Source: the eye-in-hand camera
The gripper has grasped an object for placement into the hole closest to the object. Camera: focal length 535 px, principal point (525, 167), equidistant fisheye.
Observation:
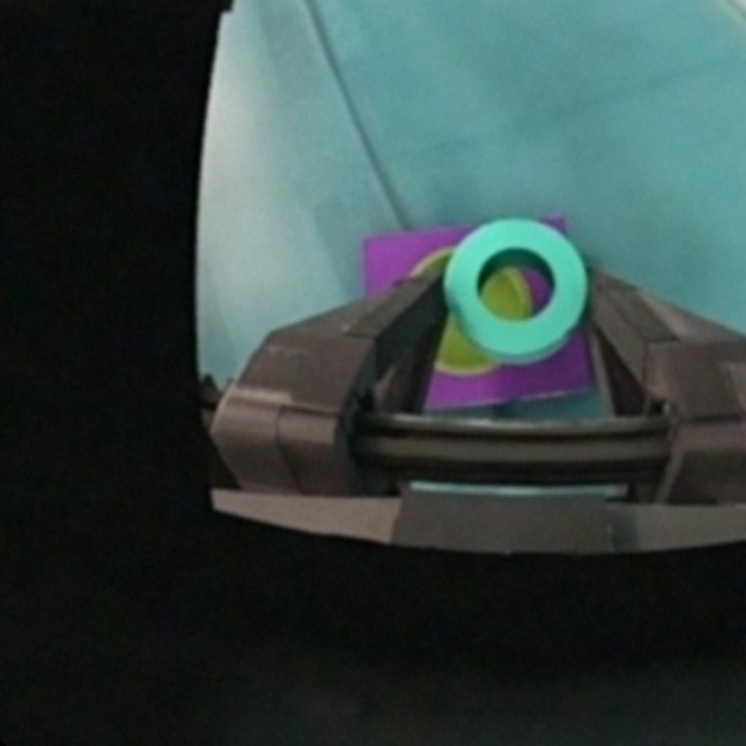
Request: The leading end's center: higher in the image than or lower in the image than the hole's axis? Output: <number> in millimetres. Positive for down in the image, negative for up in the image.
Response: 1

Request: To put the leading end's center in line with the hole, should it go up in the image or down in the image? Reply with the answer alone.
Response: Up

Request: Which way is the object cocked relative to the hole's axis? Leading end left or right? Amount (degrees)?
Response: 0°

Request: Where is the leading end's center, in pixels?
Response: (516, 300)

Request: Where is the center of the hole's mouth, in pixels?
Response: (464, 308)

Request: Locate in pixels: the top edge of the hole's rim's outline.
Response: (466, 252)

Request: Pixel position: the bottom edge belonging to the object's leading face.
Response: (516, 364)

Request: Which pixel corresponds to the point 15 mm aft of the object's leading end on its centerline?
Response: (515, 287)

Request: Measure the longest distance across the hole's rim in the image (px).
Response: 118 px

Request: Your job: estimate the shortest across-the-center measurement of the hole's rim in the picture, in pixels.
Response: 114 px

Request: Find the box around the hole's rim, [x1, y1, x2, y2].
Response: [406, 252, 523, 367]

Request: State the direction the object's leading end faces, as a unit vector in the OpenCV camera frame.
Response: [-0.01, 0.50, 0.86]

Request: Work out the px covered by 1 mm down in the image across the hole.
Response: 2.6

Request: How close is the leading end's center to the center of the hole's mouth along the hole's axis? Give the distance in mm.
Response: Unclear when looking along the axis: about 5 to 26 mm. A side view would help.

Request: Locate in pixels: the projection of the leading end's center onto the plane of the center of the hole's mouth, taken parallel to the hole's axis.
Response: (516, 312)

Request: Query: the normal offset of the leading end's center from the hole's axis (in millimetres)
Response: 20 mm
